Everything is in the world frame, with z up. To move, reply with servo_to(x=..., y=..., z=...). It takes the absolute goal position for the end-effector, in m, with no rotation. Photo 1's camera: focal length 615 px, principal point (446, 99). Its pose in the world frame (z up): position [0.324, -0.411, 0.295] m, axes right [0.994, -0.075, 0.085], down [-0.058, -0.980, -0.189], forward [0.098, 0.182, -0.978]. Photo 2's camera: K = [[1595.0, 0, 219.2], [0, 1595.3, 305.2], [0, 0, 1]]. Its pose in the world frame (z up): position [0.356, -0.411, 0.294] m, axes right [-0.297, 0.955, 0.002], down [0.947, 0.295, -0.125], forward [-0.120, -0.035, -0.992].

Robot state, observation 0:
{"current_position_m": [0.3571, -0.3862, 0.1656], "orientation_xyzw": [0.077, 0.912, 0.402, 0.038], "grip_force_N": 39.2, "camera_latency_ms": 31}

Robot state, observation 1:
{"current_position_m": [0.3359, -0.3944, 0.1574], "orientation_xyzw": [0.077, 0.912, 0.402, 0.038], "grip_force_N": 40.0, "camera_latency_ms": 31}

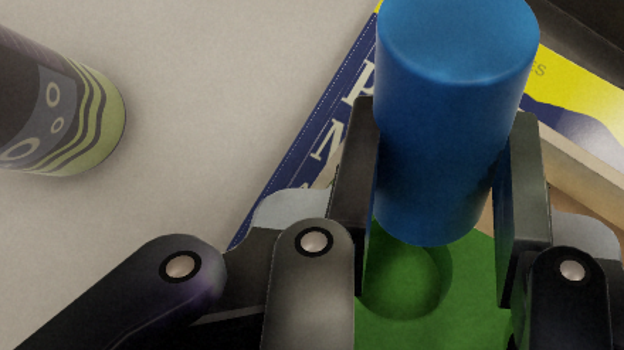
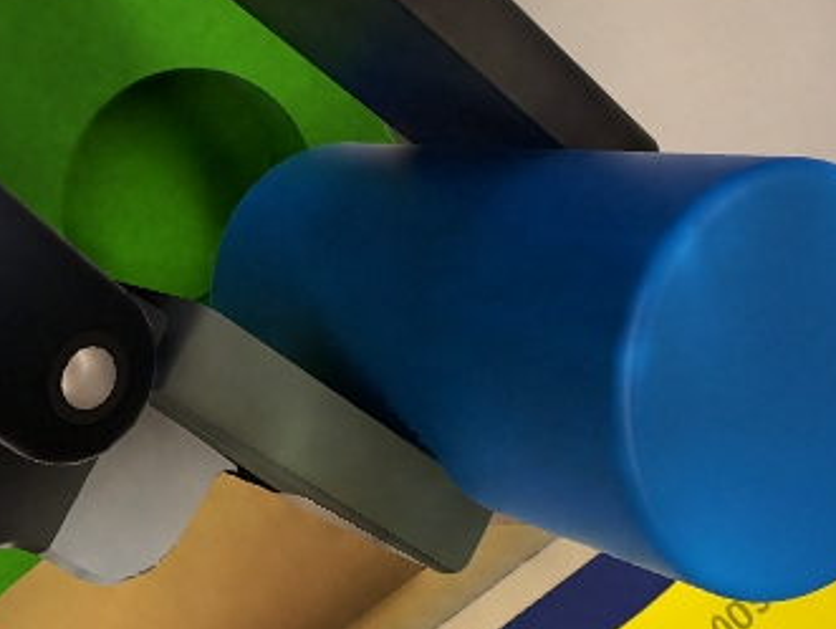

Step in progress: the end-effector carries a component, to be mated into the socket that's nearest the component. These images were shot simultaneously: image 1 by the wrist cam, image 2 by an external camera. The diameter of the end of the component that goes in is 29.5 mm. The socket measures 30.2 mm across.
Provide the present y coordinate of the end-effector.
-0.3944 m

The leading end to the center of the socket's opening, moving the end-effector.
servo_to(x=0.3284, y=-0.4123, z=0.1384)
